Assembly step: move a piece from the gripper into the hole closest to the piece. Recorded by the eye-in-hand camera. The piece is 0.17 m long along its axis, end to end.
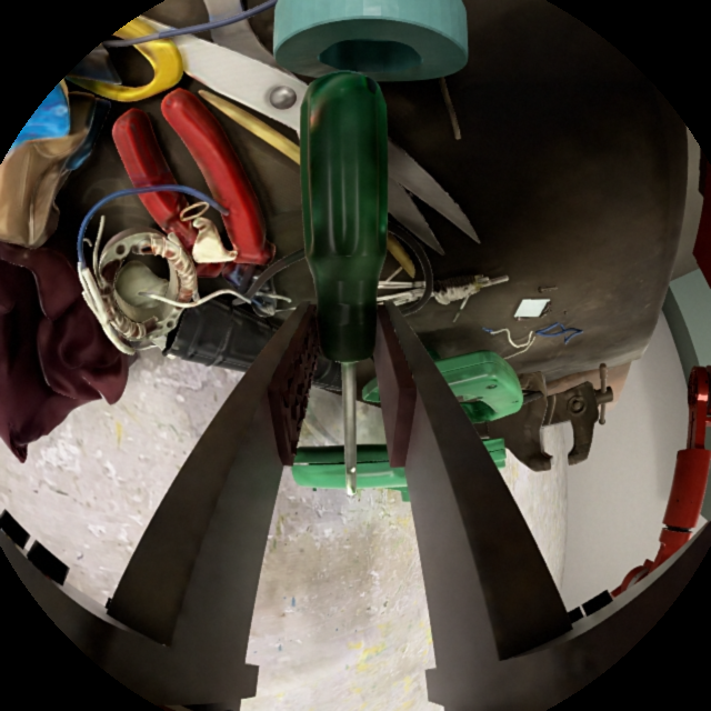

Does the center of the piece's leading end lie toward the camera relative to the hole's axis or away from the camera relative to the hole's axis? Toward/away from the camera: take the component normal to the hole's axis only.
Away
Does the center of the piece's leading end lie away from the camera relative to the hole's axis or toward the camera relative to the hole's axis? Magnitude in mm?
Away, 8.9 mm
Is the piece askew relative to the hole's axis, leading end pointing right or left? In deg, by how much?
Left, 1°
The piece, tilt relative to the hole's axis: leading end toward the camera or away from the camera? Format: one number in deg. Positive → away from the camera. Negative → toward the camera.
17
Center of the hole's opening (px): [370, 58]
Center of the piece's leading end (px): [343, 79]
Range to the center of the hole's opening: 10.1 cm
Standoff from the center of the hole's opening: 5.3 mm
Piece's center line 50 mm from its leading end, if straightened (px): [344, 212]
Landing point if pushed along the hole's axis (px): [343, 66]
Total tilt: 17°
